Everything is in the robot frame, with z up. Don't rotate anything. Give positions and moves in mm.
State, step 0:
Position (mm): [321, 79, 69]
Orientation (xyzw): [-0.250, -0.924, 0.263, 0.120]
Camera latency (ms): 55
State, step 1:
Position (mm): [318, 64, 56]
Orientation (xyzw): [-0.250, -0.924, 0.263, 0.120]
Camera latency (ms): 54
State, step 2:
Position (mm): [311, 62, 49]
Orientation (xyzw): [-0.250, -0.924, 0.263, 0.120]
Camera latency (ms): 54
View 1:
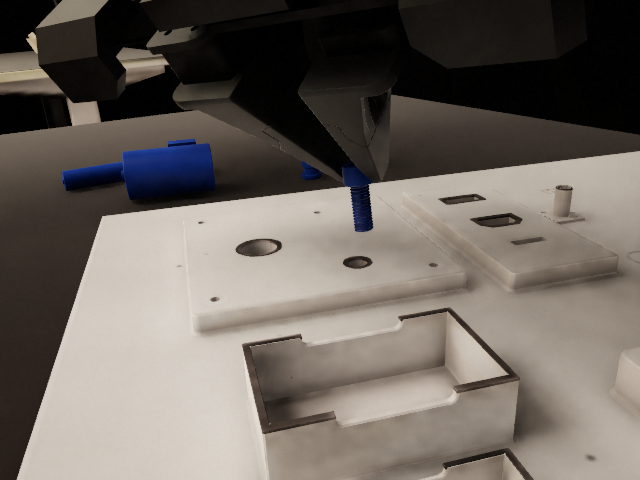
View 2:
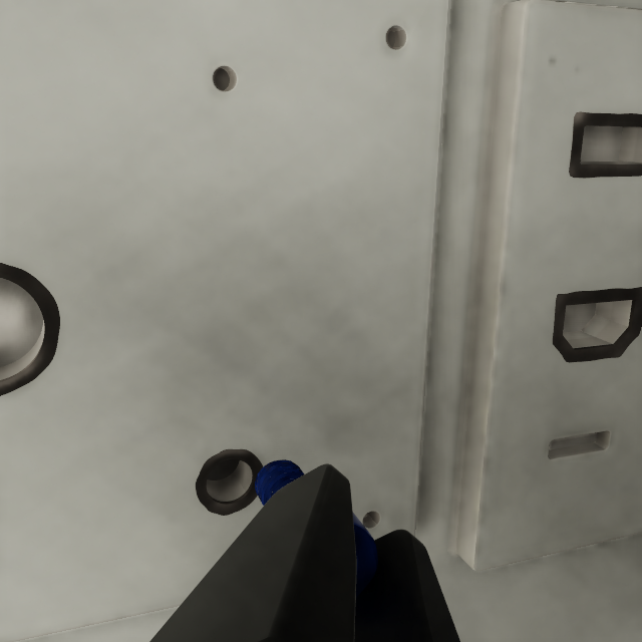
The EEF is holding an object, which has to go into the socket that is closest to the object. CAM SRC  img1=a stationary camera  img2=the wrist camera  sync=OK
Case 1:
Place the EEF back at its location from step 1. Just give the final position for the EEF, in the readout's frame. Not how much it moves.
[318, 64, 56]
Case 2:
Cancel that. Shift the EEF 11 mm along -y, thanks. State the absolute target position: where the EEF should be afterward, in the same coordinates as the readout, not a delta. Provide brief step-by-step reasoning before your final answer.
Now at [311, 62, 49]
Move by [0, -11, 0]
x: 311 + 0 = 311
y: 62 - 11 = 51
z: 49 + 0 = 49
Final answer: [311, 51, 49]
